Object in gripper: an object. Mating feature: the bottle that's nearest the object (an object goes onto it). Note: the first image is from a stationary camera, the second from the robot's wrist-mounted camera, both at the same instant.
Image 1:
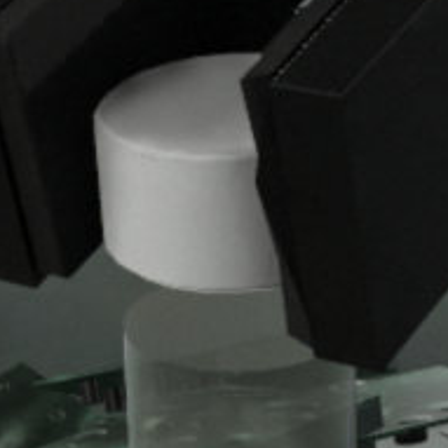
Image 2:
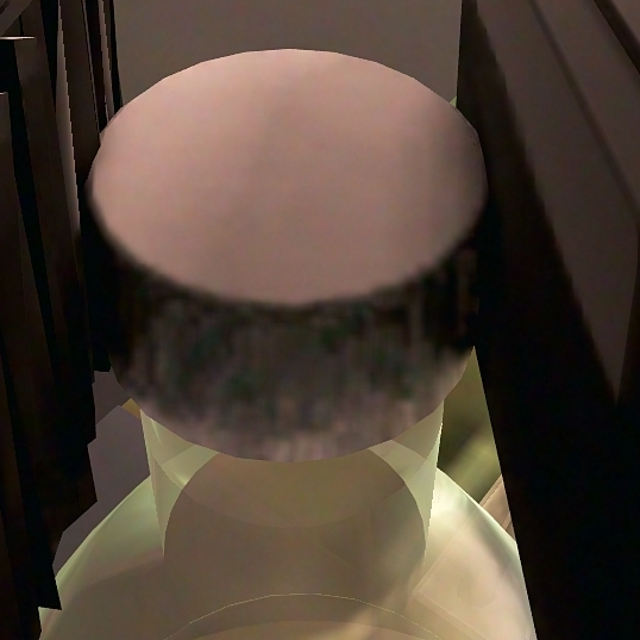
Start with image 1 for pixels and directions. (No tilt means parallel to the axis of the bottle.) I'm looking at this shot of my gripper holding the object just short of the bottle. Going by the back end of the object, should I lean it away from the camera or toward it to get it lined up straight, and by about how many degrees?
Away from the camera, 2°

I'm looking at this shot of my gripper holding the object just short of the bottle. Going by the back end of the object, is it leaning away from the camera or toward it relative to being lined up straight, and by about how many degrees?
Toward the camera, 2°

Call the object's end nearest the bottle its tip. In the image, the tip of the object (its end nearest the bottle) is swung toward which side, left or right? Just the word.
right

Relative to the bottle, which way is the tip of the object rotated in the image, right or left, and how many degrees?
Right, 2 degrees

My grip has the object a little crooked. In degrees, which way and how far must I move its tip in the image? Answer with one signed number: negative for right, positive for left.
2°
